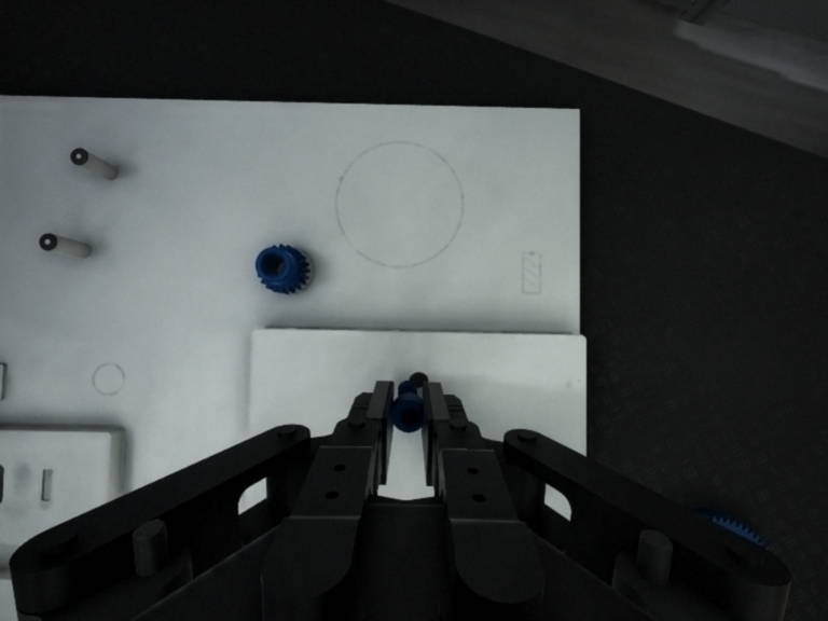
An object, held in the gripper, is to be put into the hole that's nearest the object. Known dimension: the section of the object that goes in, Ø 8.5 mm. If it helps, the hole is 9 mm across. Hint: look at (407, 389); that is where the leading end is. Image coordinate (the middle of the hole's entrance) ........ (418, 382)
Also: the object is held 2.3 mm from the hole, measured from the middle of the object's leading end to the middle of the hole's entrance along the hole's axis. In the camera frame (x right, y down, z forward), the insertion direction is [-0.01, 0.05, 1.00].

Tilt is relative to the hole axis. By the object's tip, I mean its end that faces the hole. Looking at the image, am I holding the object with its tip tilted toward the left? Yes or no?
Yes
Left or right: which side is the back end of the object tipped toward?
Right
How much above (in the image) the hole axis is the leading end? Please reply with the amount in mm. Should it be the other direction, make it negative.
-2.6
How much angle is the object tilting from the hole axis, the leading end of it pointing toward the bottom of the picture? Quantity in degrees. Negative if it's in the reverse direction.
-11
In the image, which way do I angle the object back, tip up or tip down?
Tip down
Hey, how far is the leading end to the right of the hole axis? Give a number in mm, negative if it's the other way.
-5.1
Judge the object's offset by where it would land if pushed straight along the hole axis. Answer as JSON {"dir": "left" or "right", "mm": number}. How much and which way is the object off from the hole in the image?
{"dir": "left", "mm": 5.1}
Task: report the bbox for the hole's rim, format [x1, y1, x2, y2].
[408, 372, 428, 392]
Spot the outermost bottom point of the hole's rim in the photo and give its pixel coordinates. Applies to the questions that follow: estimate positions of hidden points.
(418, 392)
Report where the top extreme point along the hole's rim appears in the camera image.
(418, 372)
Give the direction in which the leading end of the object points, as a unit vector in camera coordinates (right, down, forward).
[-0.04, -0.15, 0.99]
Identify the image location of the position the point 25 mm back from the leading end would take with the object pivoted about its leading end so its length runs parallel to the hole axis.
(406, 399)
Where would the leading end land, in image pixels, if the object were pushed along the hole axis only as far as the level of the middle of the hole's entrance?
(407, 388)
